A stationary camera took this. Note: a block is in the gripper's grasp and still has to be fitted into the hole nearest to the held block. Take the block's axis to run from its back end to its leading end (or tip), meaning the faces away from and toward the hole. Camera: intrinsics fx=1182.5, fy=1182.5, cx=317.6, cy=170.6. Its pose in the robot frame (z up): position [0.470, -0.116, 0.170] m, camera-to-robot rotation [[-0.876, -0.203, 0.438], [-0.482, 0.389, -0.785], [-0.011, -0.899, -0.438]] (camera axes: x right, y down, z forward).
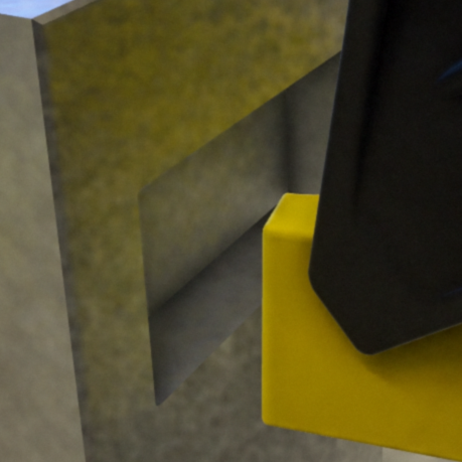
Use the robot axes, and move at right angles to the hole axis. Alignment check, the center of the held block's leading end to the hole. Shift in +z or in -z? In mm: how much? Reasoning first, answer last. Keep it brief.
Move down in the image ≈ -0.2 mm, along [-0.02, 0.51, -0.86]
Move away from the camera ≈ -2.3 mm, along [0.03, -0.86, -0.51]
z: -0.2 × -0.86 + -2.3 × -0.51 = 1.3 mm
Answer: 1.3 mm +z

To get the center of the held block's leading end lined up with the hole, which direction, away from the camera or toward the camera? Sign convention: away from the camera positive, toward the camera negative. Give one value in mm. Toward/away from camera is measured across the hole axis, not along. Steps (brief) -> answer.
Leading end at [323, 216], hole at [267, 202]
Gap along the axis ≈ 8.2 mm
Pushed straight in, it lands at [273, 205]
Its miss has a component of 6.9 px away from the camera
Scale that way ≈ 3.02 px/mm
Offset = 6.9 / 3.02 = 2.3 mm
Answer: -2.3

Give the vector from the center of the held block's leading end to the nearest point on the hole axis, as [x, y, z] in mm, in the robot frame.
[-0.1, 1.9, 1.3]

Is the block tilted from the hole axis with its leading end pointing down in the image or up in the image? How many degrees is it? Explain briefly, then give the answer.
Leading end at [323, 216]
10 mm back along its center line: [391, 227]
If it were straight, that would be at [387, 231]
The difference has a component of 4.0 px up in the image
At about 7.09 px/mm, that's 4.0 / 7.09 = 0.6 mm
Its back end leans asin(0.6 / 10) = 3° that way, so its leading end points down in the image
Answer: 3° down

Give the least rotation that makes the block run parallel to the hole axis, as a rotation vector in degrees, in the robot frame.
[0, 3, -11]

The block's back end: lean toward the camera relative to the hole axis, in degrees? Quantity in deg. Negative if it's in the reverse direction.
-11

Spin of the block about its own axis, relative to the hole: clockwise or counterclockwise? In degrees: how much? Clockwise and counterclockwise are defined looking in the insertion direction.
1° counterclockwise

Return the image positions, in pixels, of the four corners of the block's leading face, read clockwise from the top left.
[376, 47], [367, 208], [257, 425], [258, 228]

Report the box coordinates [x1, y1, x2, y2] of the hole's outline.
[136, 34, 357, 409]

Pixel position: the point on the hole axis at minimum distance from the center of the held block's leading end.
[317, 213]
